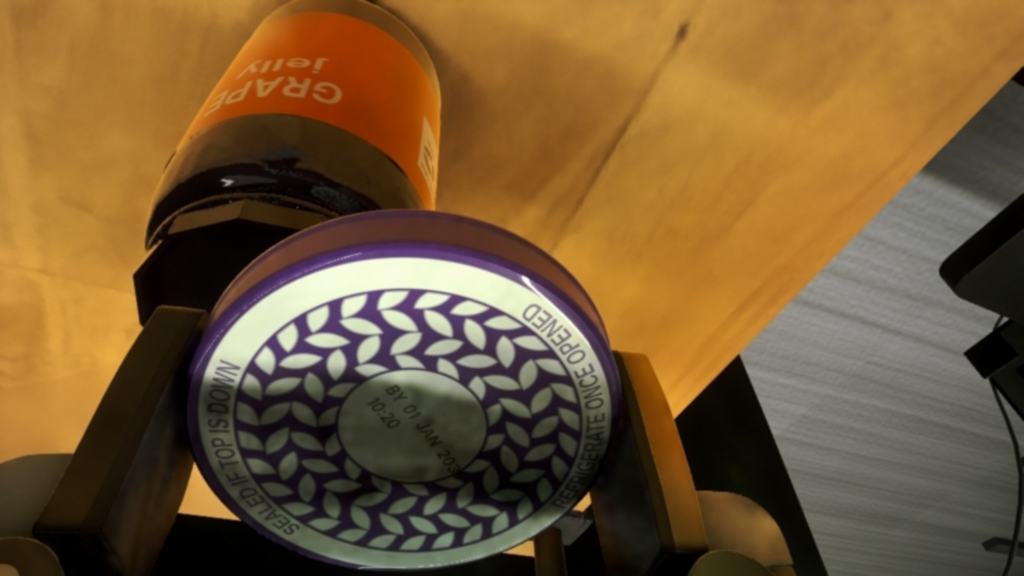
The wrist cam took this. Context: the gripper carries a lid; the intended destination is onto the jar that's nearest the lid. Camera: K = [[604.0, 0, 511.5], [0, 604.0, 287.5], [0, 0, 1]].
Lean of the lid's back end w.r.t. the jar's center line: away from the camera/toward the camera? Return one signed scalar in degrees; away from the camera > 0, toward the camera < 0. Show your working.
If it were straight, the lid would be seen about 53° from end-on
It's seen about 40° from end-on
Its back end leans 53 - 40 = 13° toward the camera, so its leading end points away from the camera
Final answer: -13

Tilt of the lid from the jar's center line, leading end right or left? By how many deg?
2 degrees right

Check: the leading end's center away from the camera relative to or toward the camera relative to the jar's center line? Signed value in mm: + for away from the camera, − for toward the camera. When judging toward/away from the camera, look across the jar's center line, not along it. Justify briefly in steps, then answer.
Leading end at [414, 394], jar at [272, 321]
Gap along the axis ≈ 40.6 mm
Pushed straight on, it lands at [425, 242]
Its miss has a component of 105.9 px toward the camera
Scale that way ≈ 3.2 px/mm
Offset = 105.9 / 3.2 = 33.1 mm
Final answer: -33.1
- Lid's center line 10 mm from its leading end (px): [412, 436]
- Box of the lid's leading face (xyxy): [199, 207, 610, 528]
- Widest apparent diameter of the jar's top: 271 px
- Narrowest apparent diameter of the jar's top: 172 px
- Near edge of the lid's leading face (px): [469, 214]
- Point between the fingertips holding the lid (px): [418, 342]
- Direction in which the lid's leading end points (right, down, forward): [-0.11, -0.50, 0.86]
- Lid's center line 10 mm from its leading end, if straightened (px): [411, 446]
